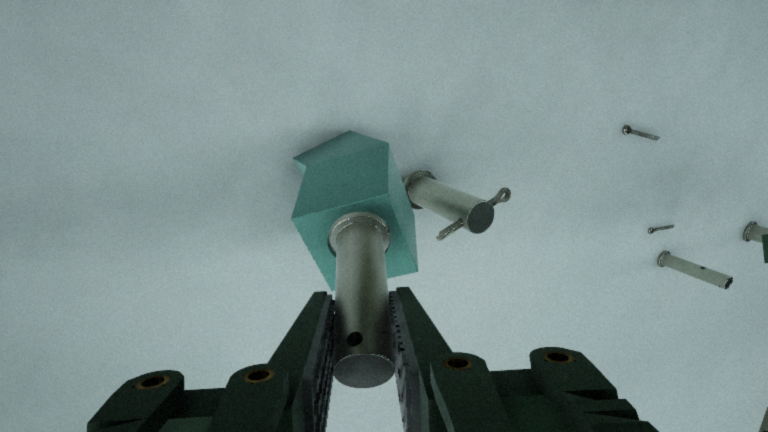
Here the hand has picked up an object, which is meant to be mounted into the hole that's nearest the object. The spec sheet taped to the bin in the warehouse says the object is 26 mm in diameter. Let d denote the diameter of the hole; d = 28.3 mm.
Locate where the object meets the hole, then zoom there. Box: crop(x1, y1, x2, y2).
crop(160, 62, 530, 432)
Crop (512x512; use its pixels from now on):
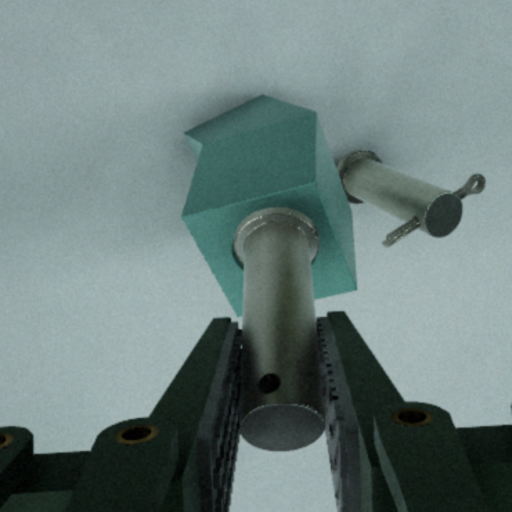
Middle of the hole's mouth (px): (274, 250)
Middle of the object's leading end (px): (276, 239)
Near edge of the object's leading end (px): (279, 206)
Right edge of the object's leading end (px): (318, 241)
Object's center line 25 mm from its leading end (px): (278, 298)
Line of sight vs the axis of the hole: 40°
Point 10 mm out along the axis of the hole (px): (272, 271)
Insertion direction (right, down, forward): [0.01, -0.60, 0.80]
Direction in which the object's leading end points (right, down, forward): [-0.06, -0.61, 0.79]
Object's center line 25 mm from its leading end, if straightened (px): (271, 297)
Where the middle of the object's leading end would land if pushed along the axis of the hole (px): (278, 220)
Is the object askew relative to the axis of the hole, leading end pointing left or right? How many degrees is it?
4° left
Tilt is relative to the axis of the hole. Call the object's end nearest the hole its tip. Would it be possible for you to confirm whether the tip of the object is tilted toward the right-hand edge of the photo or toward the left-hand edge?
It is tilted toward the left-hand edge.
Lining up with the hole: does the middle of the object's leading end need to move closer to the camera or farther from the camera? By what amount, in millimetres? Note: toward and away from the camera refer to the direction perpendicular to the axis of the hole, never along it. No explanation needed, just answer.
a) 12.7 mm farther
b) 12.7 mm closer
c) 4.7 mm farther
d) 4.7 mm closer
a
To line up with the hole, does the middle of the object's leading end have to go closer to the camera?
No
